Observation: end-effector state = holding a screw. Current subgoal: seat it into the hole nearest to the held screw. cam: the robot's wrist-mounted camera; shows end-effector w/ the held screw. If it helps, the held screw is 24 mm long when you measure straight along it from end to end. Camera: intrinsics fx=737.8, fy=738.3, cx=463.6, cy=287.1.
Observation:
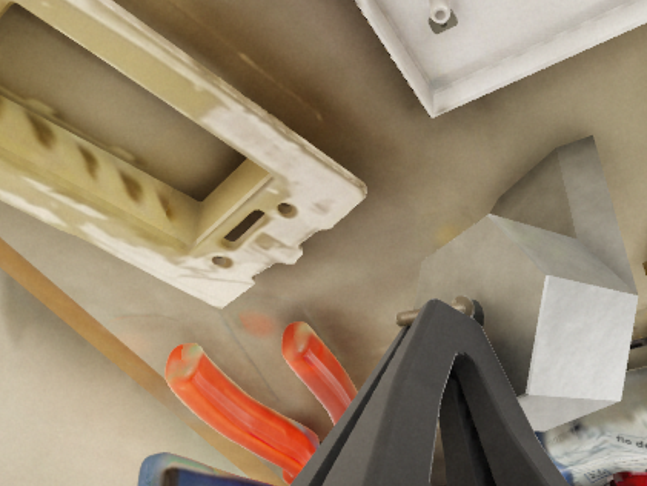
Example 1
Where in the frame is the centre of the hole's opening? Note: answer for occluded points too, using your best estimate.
(468, 320)

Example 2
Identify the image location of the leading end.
(466, 308)

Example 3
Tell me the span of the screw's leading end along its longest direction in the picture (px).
26 px

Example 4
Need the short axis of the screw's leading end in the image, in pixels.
20 px

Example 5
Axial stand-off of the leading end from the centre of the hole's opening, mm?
1.3 mm

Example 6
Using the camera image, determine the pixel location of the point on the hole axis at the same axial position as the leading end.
(464, 320)

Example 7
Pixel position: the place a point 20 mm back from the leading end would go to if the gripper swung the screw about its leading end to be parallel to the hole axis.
(399, 297)

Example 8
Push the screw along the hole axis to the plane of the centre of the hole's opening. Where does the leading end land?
(470, 308)

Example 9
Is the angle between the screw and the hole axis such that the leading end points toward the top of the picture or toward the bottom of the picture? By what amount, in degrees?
Up, 12 degrees

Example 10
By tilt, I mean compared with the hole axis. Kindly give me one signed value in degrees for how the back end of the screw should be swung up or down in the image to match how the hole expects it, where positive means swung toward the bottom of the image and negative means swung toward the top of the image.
-12°

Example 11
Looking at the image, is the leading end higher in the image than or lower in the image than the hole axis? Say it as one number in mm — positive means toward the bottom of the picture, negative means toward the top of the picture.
-2.9

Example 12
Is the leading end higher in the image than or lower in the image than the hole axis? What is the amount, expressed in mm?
Higher, 2.9 mm

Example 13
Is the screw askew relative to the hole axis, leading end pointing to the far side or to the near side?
Far side

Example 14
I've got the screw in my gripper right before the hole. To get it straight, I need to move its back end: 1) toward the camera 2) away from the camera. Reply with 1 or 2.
2

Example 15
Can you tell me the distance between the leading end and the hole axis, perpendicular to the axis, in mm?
2.9 mm
